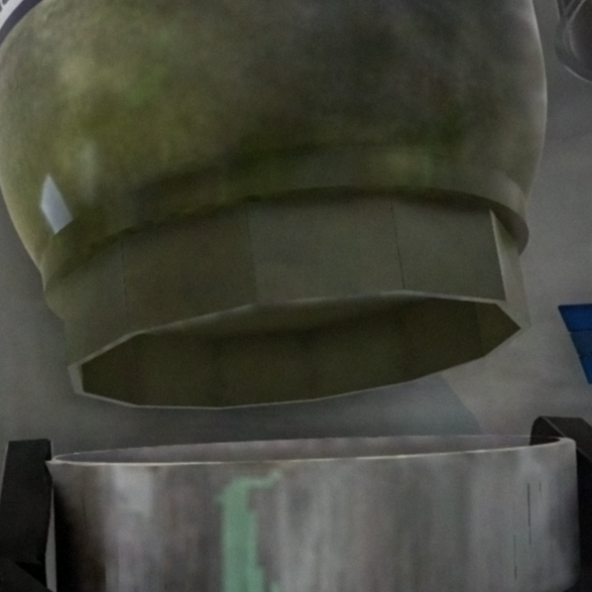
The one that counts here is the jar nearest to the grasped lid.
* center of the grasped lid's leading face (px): (300, 446)
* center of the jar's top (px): (292, 363)
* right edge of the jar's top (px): (525, 334)
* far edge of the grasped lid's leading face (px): (302, 438)
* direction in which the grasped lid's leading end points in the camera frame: [-0.04, -1.00, 0.06]
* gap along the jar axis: 12.6 mm
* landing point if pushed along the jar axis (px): (289, 363)
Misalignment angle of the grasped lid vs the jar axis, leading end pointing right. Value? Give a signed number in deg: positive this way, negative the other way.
4
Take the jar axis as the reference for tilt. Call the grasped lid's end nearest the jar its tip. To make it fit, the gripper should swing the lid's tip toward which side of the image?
Left
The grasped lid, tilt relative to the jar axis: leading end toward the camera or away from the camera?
toward
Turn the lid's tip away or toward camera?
away
